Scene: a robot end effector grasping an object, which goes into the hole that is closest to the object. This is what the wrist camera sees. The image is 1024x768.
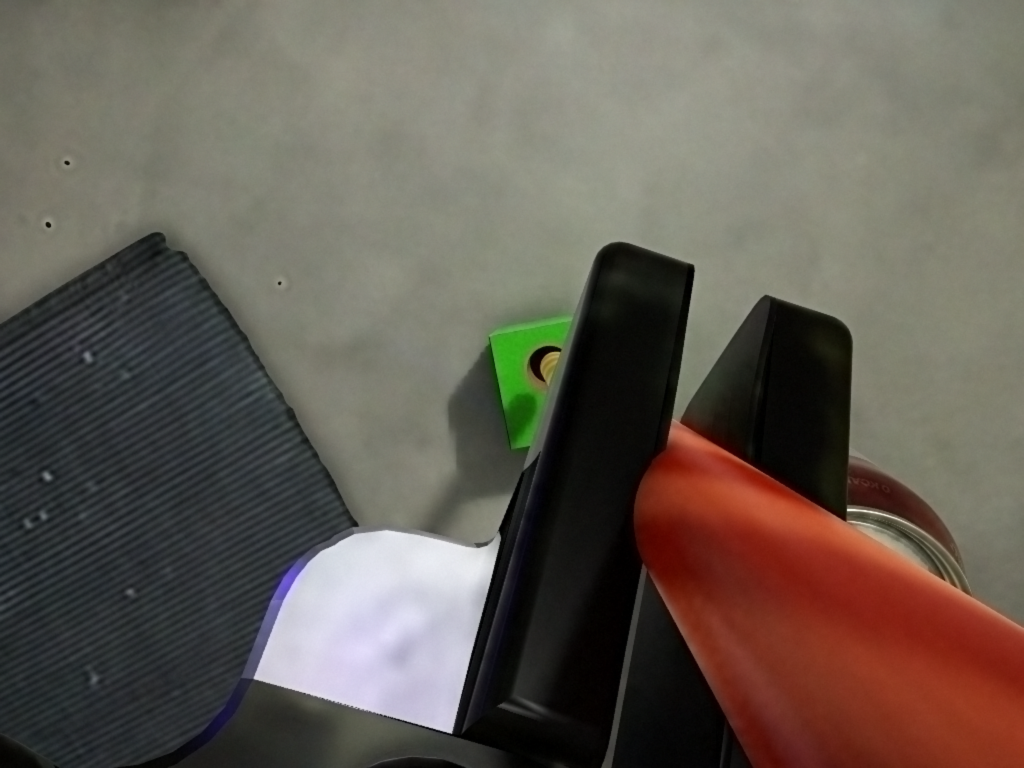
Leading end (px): (555, 367)
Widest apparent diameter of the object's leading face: 31 px
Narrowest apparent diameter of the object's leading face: 31 px
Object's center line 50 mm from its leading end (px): (567, 378)
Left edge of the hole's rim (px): (526, 368)
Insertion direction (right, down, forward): [0.07, -0.13, 0.99]
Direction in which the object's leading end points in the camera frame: [0.00, -0.07, 1.00]
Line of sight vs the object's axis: 4°
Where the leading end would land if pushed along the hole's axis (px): (556, 359)
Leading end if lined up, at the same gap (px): (547, 377)
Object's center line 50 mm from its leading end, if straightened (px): (552, 392)
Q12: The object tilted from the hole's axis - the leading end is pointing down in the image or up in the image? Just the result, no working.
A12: Down
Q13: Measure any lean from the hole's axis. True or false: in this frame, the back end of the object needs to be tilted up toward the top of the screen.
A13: False
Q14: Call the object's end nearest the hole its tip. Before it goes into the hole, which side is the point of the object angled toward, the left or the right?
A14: It's angled toward the left.
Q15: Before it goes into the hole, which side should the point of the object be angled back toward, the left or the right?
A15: It should be angled back toward the right.
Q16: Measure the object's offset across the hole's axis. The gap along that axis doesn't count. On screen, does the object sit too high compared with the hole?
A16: Yes
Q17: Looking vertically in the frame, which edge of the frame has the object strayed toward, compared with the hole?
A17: The top edge
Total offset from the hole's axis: 4 mm
